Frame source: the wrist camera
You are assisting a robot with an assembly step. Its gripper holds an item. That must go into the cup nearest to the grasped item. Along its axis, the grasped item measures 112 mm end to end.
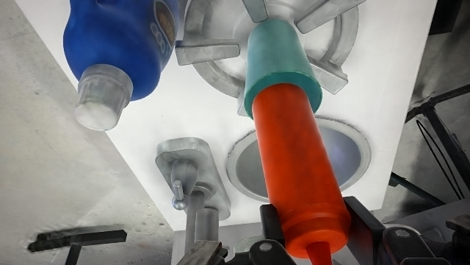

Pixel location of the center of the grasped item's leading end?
(279, 104)
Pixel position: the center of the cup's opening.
(283, 101)
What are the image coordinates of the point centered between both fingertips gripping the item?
(307, 219)
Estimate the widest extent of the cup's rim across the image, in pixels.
75
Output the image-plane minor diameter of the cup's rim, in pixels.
54
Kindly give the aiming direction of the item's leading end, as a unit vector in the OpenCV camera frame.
[-0.09, -0.72, 0.69]
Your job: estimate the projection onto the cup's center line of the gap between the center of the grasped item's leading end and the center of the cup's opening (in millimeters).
2.1
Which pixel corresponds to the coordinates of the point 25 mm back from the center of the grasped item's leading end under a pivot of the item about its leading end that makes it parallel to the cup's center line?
(284, 134)
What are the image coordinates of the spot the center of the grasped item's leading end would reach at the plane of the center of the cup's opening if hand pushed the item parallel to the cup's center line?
(279, 102)
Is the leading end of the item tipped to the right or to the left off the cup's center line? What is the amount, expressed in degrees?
4° left
